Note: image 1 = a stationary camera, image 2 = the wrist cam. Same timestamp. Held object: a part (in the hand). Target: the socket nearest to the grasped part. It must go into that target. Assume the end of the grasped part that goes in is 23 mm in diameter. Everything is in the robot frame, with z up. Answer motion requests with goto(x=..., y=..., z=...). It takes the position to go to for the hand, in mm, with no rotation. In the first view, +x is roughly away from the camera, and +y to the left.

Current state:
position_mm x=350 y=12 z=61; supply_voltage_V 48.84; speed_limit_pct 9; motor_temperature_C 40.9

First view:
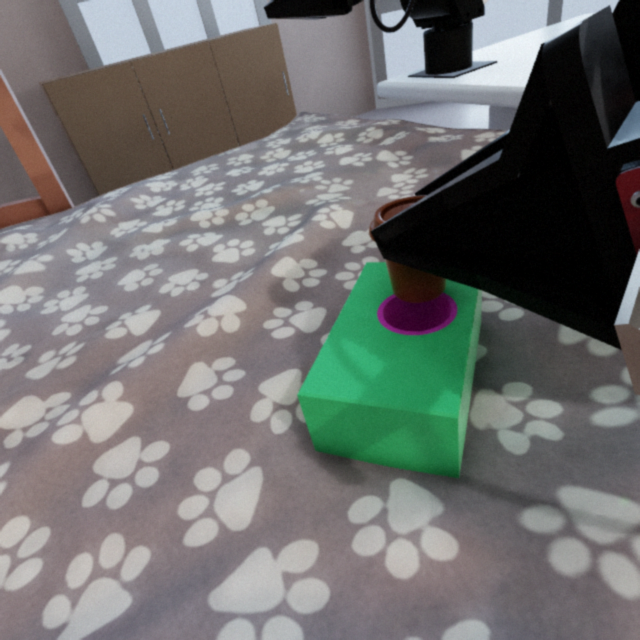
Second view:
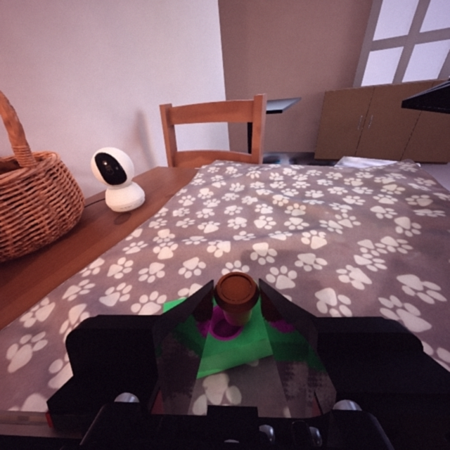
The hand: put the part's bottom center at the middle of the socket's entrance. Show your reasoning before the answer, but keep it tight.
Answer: Now at x=350 y=12 z=61
Move by x=-10 y=3 z=-2
x: 350 - 10 = 340
y: 12 + 3 = 15
z: 61 - 2 = 59
=> goto(x=340, y=15, z=59)

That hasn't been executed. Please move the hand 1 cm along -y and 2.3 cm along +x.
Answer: goto(x=373, y=2, z=61)
